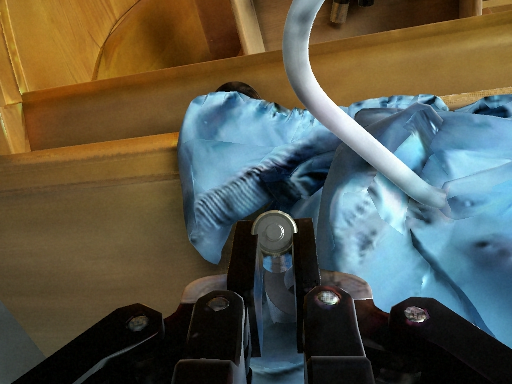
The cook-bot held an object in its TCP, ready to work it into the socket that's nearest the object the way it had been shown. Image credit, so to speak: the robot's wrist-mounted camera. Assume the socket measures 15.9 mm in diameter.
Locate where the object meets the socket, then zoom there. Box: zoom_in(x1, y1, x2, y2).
zoom_in(210, 120, 400, 310)
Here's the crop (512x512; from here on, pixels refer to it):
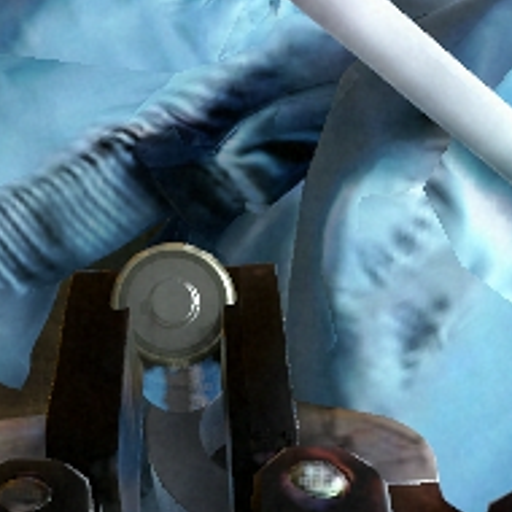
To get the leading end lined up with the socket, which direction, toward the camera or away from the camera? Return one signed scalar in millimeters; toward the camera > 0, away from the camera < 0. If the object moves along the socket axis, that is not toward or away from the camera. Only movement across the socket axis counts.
-1
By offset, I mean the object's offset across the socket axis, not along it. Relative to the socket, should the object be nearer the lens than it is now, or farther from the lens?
Farther
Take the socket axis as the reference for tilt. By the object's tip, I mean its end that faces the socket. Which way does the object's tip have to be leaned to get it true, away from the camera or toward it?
Toward
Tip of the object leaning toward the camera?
No
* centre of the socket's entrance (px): (248, 429)
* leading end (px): (180, 364)
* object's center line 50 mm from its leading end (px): (172, 301)
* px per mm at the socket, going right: 6.1
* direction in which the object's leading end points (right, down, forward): [0.06, 0.26, 0.96]
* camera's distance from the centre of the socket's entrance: 22.5 cm
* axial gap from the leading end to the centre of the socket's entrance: 33 mm
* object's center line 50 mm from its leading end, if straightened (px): (163, 200)
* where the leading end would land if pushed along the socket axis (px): (187, 437)
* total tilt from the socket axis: 14 degrees
